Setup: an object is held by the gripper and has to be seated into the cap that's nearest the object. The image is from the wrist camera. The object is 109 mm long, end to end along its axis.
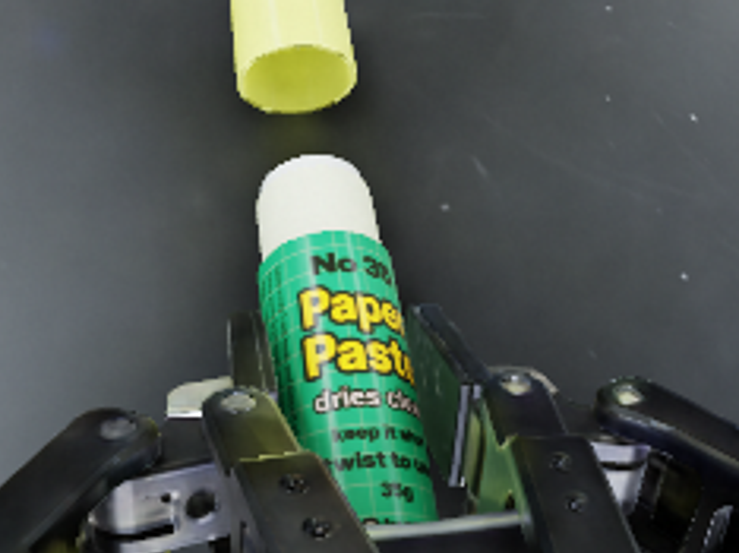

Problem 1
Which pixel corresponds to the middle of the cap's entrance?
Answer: (297,81)
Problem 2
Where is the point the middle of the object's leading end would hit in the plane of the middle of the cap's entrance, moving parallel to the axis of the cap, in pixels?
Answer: (299,89)
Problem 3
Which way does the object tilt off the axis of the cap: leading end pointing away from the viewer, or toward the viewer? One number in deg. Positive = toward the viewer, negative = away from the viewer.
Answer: -13
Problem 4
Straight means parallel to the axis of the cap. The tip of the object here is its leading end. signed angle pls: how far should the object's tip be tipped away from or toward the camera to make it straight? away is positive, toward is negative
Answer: -13°
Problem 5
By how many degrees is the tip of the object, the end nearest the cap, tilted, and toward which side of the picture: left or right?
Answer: 2° to the left
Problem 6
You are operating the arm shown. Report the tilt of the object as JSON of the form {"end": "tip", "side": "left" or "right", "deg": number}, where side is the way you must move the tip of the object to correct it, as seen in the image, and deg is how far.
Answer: {"end": "tip", "side": "right", "deg": 2}
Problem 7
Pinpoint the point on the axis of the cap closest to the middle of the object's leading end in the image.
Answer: (309,181)
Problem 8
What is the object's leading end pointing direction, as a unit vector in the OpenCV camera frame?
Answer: [-0.03, -0.82, 0.56]
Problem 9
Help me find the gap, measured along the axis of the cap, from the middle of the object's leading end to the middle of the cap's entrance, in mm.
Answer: 29.4
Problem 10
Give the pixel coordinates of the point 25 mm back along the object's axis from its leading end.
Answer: (324,273)
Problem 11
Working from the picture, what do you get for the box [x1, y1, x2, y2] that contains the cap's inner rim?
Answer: [243, 48, 351, 110]
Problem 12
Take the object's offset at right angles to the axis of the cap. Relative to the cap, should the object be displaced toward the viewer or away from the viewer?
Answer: Toward the viewer
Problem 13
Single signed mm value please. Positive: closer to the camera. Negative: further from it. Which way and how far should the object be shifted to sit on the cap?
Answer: 3.7
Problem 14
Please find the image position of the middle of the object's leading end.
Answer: (311,189)
